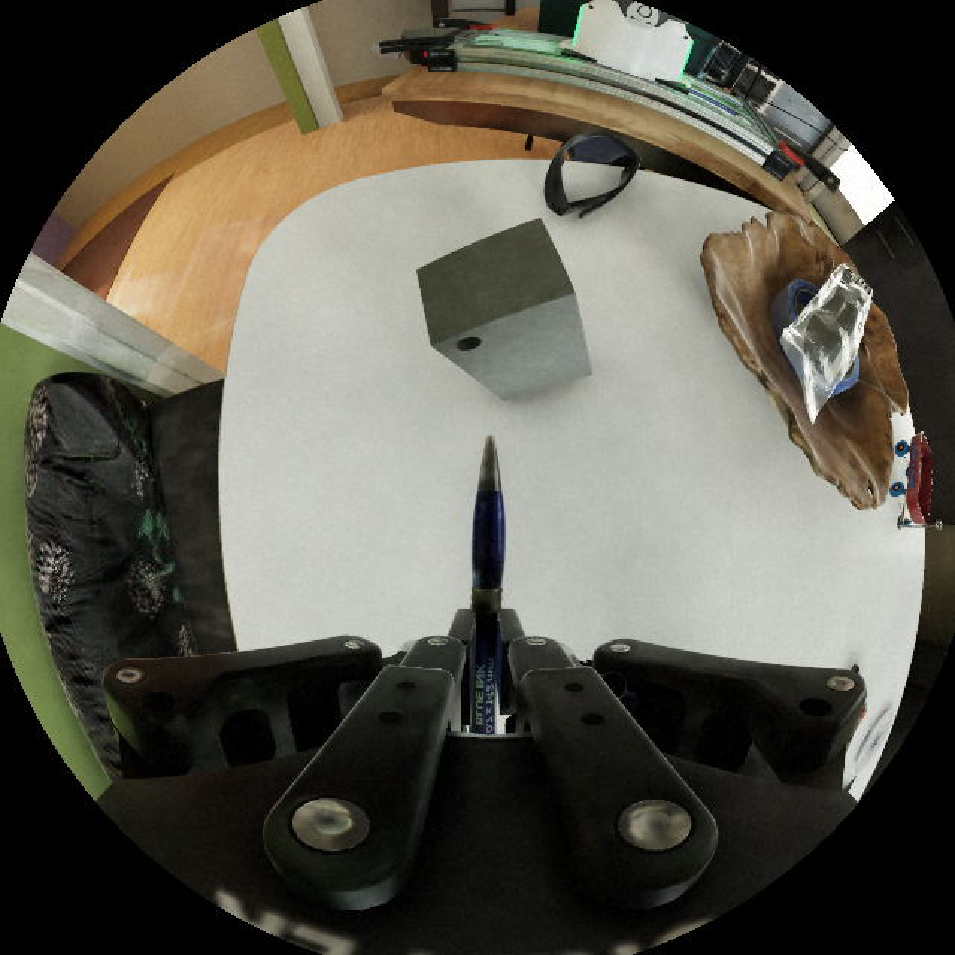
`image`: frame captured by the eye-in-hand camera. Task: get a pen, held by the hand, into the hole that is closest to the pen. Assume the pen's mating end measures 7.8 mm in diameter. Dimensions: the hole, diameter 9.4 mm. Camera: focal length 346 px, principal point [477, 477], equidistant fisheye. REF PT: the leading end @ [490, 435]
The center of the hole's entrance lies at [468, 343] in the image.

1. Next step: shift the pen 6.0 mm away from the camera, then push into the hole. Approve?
Not yet. That move goes the wrong way. Swing the pen's back end 13° right, pivoting on its leading end. Move the pen 6.0 mm toward the camera. Then slide it straight in.

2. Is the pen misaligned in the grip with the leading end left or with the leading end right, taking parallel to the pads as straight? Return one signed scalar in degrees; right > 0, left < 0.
0

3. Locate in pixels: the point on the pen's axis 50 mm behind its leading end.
[487, 583]

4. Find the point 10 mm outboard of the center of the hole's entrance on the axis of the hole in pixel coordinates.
[474, 368]

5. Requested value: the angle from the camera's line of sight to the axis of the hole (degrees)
61°

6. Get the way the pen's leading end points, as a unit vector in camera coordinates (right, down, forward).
[0.02, -0.99, 0.11]

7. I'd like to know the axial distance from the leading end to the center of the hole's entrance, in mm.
33.0 mm

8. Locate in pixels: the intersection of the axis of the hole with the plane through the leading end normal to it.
[489, 431]

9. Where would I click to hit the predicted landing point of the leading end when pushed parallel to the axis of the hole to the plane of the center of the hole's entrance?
[470, 351]

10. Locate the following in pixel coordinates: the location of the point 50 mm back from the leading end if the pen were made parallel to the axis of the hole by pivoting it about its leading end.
[522, 580]

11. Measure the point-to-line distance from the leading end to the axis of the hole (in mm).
6.0 mm
